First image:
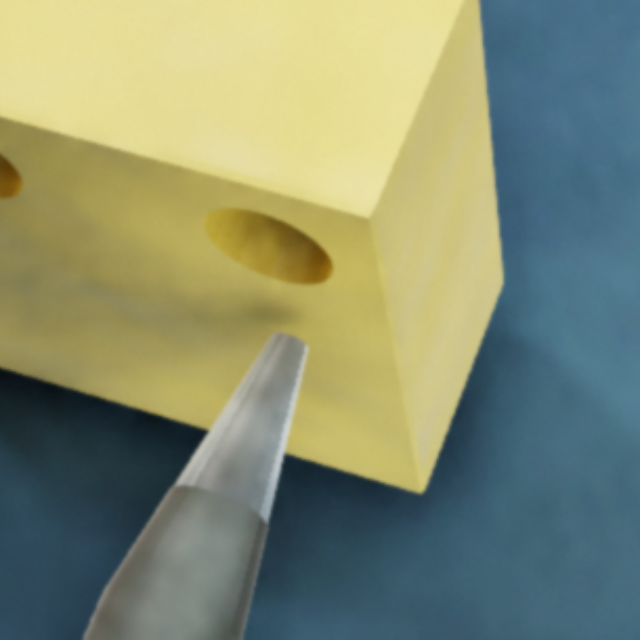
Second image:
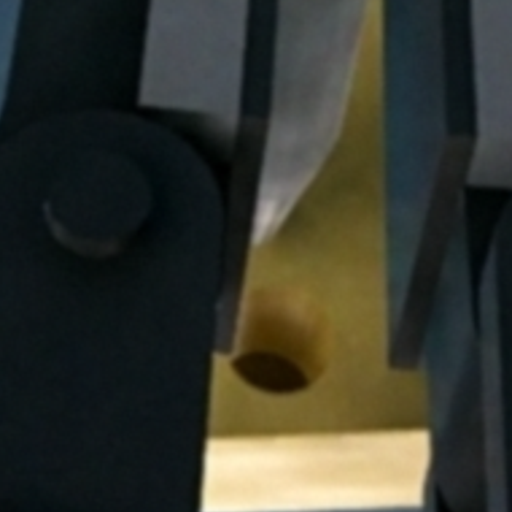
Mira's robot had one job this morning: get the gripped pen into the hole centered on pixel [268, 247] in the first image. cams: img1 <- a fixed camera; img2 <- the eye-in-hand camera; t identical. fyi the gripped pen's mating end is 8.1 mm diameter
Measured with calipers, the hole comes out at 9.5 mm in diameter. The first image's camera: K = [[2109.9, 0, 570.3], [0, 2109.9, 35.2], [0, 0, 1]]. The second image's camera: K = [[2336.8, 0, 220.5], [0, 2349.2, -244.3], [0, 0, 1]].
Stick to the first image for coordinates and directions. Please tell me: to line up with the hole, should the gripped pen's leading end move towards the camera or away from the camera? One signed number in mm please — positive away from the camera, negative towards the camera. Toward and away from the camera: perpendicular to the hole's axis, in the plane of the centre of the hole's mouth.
-8.0
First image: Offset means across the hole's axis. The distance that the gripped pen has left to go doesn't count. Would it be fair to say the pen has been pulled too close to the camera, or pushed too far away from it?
pushed
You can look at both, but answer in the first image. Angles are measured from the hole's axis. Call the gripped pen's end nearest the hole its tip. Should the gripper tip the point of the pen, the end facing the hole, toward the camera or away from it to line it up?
Away from it
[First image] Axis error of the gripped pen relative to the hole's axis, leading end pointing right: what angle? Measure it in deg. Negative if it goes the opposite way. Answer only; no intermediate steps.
-1
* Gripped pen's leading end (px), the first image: (289, 342)
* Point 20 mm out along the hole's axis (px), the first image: (148, 511)
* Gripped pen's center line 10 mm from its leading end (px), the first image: (235, 469)
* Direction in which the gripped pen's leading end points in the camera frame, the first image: [0.30, -0.80, 0.51]
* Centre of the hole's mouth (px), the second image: (278, 339)
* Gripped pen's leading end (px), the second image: (257, 229)
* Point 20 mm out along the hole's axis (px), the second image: (302, 246)
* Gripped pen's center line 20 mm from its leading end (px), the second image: (278, 121)
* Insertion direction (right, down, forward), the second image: [-0.07, 0.56, 0.82]
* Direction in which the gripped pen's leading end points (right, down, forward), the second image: [-0.07, 0.59, 0.80]
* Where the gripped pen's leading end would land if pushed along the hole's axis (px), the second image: (254, 240)
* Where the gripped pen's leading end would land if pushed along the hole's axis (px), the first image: (303, 312)
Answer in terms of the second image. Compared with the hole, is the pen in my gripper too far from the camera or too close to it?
It's too far from the camera.
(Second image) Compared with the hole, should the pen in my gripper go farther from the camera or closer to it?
It should go closer to the camera.
